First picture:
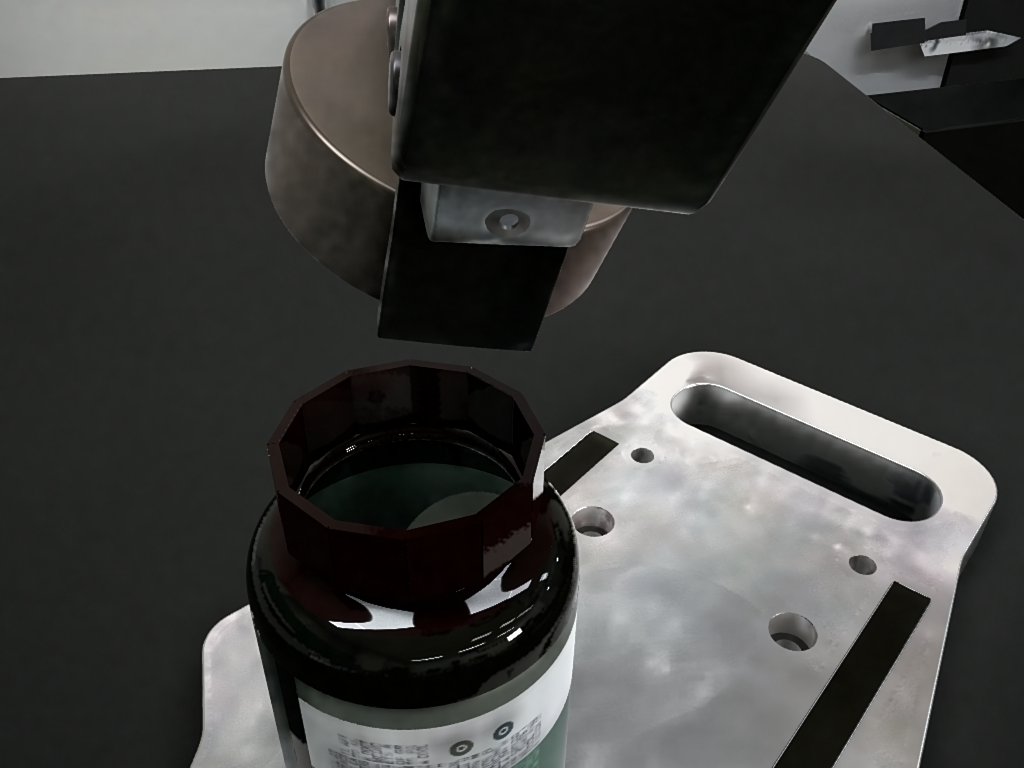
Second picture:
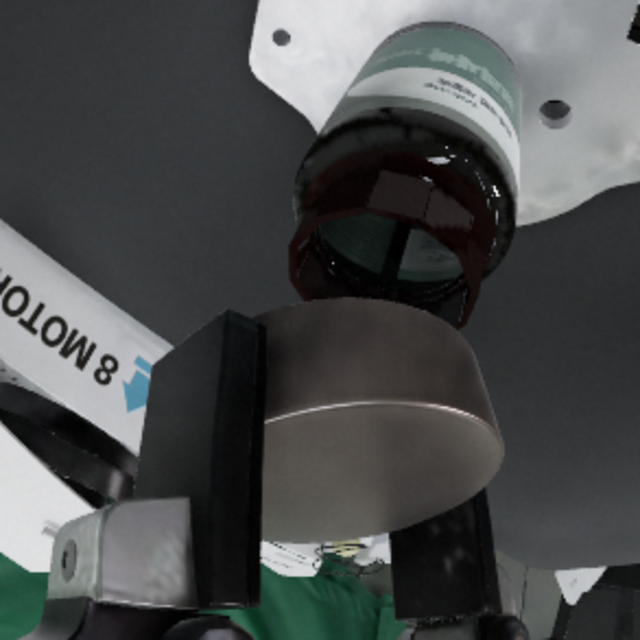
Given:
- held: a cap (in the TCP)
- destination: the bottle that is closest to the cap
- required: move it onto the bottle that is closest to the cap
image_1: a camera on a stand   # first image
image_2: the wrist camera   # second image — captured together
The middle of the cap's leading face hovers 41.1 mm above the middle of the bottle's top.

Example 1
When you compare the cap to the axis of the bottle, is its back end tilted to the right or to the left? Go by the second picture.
Right
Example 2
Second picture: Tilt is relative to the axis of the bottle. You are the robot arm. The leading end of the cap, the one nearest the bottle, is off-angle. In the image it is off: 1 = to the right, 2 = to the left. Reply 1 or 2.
2
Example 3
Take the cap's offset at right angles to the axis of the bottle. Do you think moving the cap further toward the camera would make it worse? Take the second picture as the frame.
Yes
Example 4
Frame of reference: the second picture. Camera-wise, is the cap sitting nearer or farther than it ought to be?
nearer
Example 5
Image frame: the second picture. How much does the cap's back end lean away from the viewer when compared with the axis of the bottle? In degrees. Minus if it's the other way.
-6
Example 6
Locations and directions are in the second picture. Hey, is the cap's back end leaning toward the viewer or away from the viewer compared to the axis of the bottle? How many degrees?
Toward, 6 degrees
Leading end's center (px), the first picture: (440, 198)
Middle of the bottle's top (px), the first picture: (407, 438)
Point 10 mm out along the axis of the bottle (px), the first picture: (404, 393)
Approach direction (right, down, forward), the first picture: [-0.01, 0.80, 0.60]
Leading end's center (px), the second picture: (331, 401)
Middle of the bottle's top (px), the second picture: (380, 285)
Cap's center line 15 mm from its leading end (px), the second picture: (341, 476)
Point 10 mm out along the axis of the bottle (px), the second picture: (370, 316)
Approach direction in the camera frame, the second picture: [0.20, -0.82, 0.54]
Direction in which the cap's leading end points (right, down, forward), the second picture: [-0.18, -0.81, 0.56]
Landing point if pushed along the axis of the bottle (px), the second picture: (379, 249)
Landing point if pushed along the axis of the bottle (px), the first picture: (447, 404)
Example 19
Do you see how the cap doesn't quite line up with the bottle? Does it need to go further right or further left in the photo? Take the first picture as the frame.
It needs to go further left.
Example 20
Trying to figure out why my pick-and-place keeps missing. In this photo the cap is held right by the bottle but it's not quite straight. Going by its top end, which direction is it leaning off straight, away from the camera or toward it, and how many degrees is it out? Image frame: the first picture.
Toward the camera, 13°
